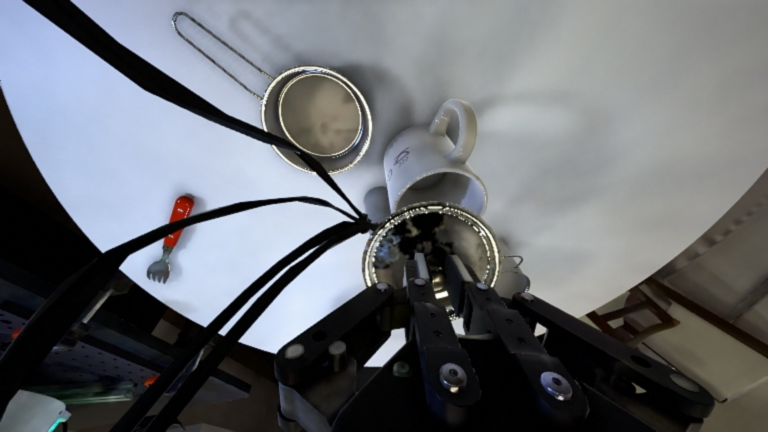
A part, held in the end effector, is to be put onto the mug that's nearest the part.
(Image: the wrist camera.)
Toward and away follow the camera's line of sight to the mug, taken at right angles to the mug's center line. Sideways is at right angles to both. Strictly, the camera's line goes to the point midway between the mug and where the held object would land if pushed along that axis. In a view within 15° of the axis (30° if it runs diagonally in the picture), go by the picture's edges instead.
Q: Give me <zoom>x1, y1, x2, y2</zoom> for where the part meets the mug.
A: <zoom>250, 130, 520, 400</zoom>
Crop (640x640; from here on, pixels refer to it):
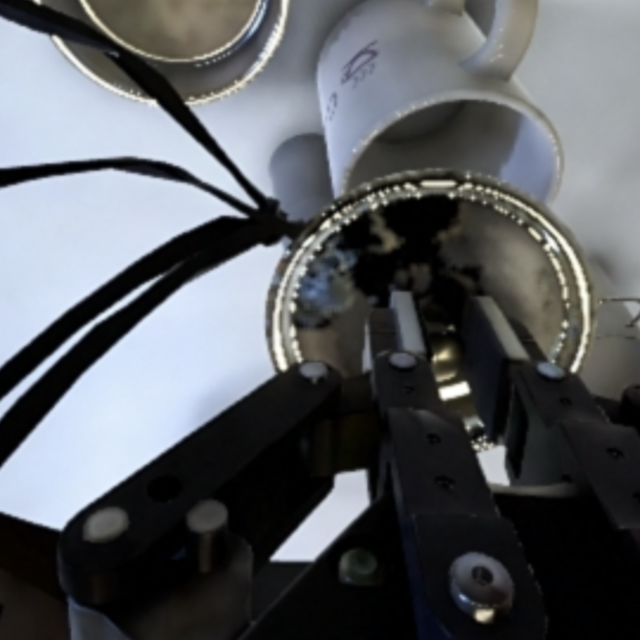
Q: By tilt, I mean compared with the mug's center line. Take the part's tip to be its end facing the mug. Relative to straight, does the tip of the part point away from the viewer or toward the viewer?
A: away
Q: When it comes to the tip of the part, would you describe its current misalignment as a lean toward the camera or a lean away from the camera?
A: Away
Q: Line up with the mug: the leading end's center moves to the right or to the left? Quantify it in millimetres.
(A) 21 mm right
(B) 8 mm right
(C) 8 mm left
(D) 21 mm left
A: A
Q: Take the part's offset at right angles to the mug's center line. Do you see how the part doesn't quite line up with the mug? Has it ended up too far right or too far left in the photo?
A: It's ended up too far left.
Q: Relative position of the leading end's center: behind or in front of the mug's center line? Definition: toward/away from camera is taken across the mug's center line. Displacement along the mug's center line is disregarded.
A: behind
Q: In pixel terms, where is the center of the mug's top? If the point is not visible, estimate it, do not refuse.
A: [449, 194]
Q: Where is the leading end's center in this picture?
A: [426, 323]
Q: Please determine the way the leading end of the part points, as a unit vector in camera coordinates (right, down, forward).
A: [0.03, -0.32, 0.95]
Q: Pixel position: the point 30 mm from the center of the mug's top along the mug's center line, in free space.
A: [473, 251]
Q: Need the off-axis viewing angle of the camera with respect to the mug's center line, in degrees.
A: 41
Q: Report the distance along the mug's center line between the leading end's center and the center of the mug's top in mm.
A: 49 mm
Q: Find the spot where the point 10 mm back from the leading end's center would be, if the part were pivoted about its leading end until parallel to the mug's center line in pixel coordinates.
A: [434, 350]
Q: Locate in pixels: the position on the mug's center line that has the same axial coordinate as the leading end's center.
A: [492, 295]
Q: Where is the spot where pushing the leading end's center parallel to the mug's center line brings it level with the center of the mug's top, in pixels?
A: [397, 219]
